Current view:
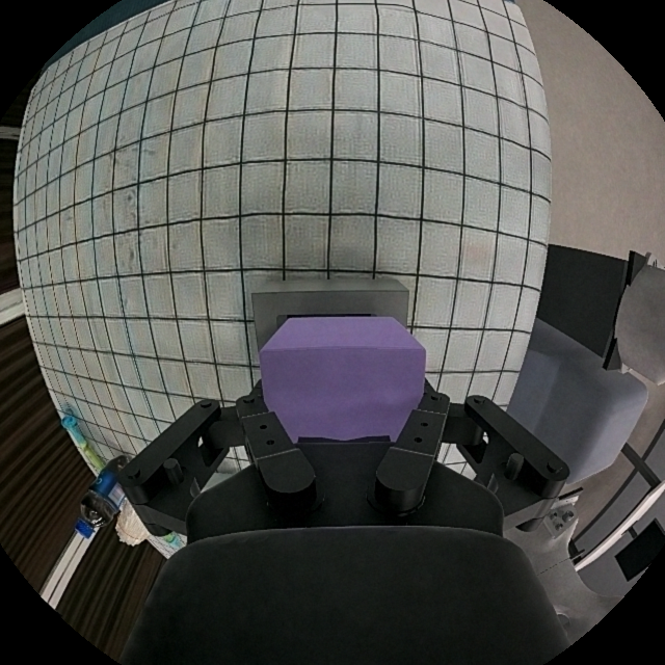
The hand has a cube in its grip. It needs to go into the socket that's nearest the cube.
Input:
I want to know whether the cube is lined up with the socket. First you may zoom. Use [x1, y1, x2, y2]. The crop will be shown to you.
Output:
[190, 270, 420, 500]
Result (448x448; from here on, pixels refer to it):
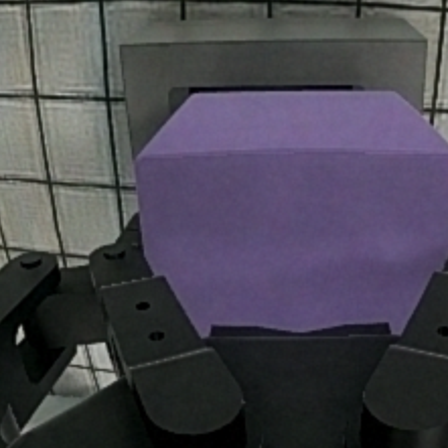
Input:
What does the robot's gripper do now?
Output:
Tilt the cube's back end 7° farther from the camera, pivoting on its leading end. Shift the cube 10.3 mm left and 3.9 mm farther from the camera. Then slide it straight in.
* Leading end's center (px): (296, 188)
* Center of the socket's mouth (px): (268, 174)
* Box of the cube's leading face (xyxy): [189, 88, 400, 274]
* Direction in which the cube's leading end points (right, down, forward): [0.02, -0.24, 0.97]
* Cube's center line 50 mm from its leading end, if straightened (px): (298, 278)
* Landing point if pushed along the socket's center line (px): (296, 165)
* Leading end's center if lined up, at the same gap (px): (266, 197)
